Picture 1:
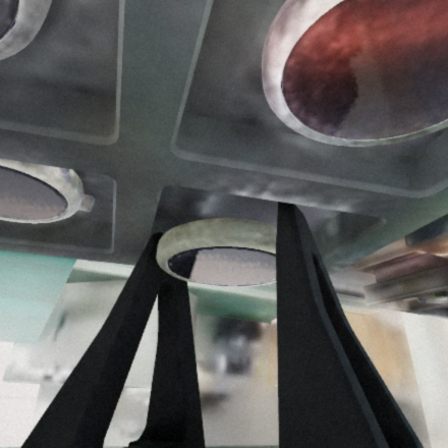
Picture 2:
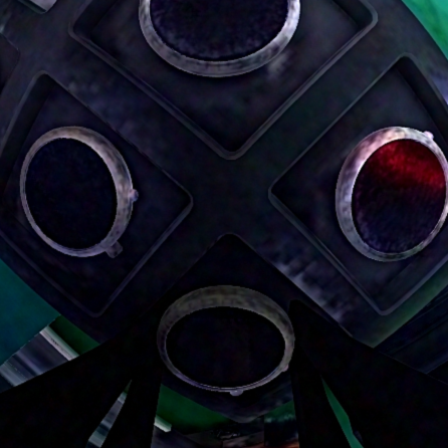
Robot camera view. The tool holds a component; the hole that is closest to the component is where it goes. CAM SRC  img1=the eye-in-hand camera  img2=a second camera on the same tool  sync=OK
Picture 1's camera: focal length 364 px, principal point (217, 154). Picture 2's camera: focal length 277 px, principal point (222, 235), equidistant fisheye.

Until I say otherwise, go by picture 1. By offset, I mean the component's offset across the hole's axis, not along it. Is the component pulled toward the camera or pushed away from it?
pulled
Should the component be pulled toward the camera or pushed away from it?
pushed
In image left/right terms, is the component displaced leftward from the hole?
Yes
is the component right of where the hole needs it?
no
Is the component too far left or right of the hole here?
left
